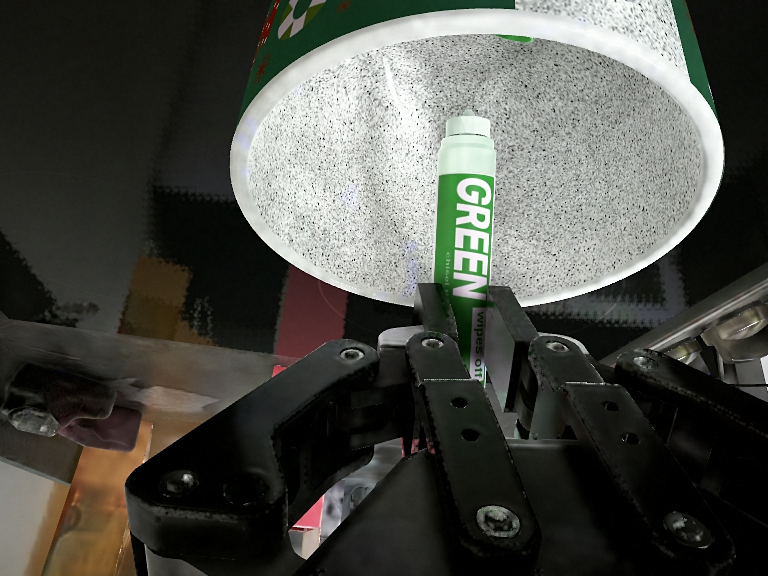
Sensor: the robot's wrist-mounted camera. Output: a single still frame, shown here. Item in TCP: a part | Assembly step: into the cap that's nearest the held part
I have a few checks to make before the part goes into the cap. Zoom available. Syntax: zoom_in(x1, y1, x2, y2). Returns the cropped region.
zoom_in(330, 0, 670, 340)
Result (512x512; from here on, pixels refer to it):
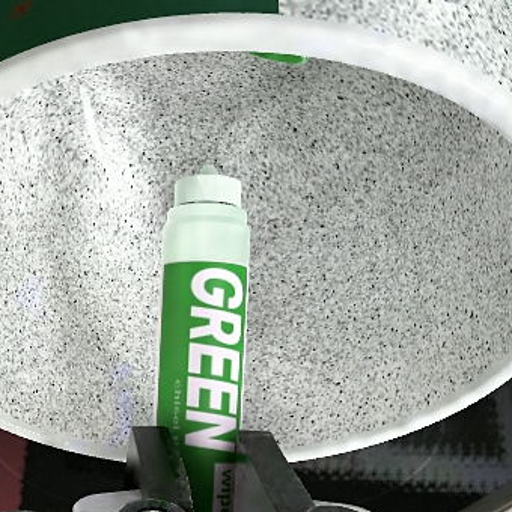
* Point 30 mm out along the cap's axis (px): x=219, y=204
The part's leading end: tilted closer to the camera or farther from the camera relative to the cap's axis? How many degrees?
13° farther
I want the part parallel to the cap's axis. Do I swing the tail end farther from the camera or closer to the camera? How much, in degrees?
13° farther
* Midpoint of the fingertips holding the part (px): x=194, y=475
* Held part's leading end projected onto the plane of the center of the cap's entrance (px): x=245, y=46
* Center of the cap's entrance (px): x=267, y=51
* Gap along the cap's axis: 23.2 mm
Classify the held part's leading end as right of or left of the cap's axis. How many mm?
4.4 mm left
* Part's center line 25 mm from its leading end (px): x=203, y=288
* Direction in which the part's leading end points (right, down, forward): [0.04, -1.00, -0.03]
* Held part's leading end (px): x=209, y=165
